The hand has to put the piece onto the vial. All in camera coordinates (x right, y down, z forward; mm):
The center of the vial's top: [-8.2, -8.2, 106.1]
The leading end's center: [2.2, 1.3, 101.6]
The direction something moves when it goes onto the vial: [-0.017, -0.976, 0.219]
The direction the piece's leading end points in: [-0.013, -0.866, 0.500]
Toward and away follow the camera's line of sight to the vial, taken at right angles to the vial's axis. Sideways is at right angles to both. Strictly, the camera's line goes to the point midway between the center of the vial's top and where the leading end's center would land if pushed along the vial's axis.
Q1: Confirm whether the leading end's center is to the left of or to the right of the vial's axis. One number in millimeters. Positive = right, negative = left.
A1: +10
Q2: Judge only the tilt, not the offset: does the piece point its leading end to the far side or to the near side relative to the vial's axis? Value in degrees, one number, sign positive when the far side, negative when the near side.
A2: +17
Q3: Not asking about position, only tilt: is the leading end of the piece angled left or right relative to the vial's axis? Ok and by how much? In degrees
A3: 1° right
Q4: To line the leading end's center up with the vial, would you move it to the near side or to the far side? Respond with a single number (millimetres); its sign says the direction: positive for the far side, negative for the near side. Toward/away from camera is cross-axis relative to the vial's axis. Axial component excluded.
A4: +3
